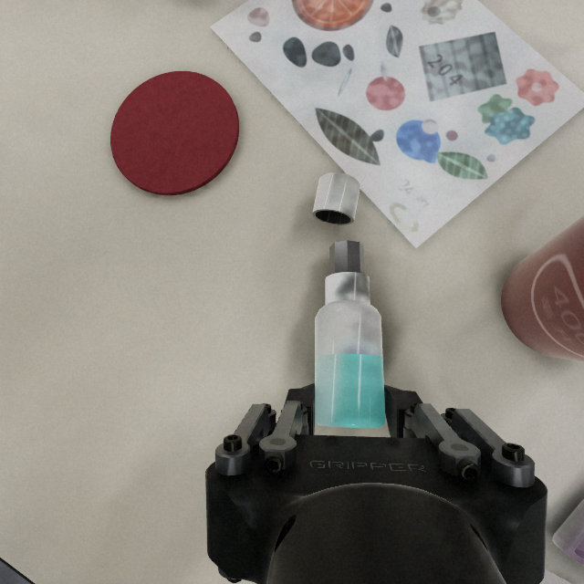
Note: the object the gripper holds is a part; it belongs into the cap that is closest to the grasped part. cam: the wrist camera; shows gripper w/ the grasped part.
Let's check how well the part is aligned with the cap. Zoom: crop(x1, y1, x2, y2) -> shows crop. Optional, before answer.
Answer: crop(230, 200, 420, 390)
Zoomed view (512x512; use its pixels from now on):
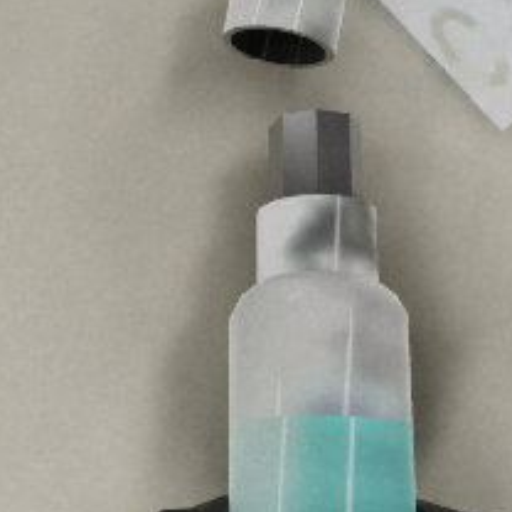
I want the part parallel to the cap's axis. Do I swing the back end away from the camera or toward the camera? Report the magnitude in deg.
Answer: Away, 7 deg
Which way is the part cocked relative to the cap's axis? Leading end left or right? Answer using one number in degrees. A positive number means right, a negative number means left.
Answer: -11
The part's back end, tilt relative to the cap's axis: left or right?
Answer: Right
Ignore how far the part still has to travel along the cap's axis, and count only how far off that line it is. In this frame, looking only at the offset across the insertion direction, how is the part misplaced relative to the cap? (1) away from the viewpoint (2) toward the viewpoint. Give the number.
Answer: 1
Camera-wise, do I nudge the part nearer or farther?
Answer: nearer
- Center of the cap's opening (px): (278, 47)
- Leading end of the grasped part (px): (314, 127)
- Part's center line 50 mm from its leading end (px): (318, 353)
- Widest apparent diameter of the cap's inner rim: 97 px
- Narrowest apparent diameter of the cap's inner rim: 33 px
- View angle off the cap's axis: 71 deg
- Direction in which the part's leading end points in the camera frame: [0.02, -0.96, 0.27]
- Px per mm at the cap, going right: 4.6
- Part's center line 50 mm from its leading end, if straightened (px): (272, 352)
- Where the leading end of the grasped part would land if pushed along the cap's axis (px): (326, 60)
